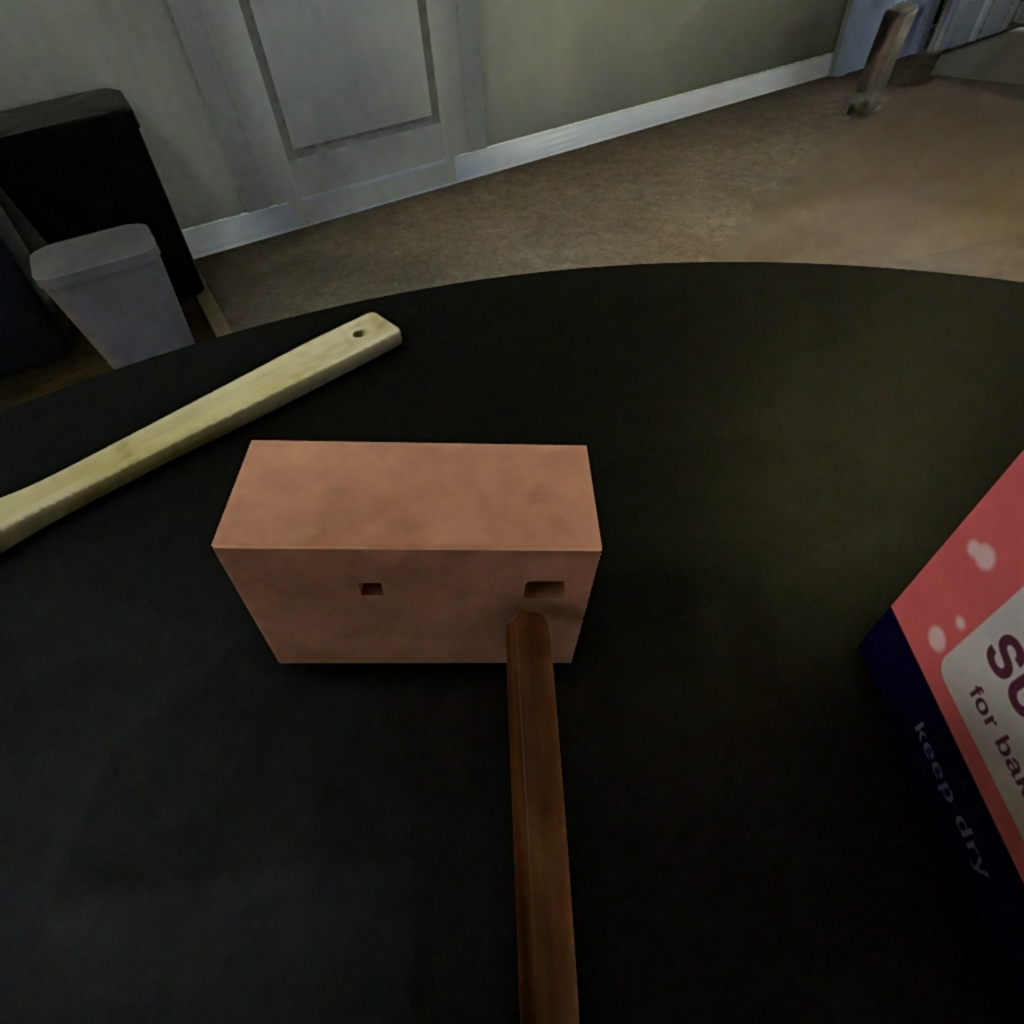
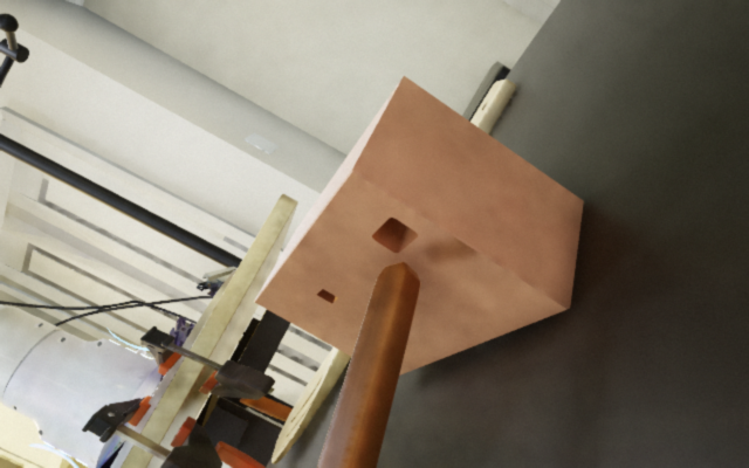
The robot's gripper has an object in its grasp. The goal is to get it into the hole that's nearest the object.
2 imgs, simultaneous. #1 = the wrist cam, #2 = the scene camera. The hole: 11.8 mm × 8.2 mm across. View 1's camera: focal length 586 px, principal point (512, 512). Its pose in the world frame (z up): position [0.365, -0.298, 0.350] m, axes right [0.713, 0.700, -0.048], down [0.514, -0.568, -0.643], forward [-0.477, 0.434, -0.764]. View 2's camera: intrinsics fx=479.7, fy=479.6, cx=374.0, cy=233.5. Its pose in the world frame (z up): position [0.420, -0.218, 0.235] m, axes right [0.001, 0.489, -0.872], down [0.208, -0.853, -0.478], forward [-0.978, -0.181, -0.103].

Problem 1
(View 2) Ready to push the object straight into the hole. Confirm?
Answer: Not yet. Tilt the object's tail end 5° to the left, pivoting on its leading end. Turn it 22° anticlockwise, as seen from its tail end. Shift the object 4.7 mm to the left and 6.6 mm nearer to the camera. Then push it straight in.
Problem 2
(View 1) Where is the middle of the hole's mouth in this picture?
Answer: (546, 589)
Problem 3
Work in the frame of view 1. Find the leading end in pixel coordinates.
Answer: (526, 614)
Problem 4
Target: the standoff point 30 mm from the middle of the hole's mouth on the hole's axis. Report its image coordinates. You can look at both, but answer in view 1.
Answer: (554, 701)
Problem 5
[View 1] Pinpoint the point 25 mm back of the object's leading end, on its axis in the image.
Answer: (531, 710)
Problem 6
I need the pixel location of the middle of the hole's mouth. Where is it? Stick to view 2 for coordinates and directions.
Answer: (394, 236)
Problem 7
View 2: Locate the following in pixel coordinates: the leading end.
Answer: (401, 269)
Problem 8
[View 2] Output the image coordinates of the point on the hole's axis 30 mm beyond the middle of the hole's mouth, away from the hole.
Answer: (347, 346)
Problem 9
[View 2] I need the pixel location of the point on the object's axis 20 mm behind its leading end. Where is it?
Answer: (381, 344)
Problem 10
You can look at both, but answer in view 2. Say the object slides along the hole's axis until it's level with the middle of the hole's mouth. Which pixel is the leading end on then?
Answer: (406, 257)
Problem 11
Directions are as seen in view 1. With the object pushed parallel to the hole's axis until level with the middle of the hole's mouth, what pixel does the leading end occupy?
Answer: (526, 602)
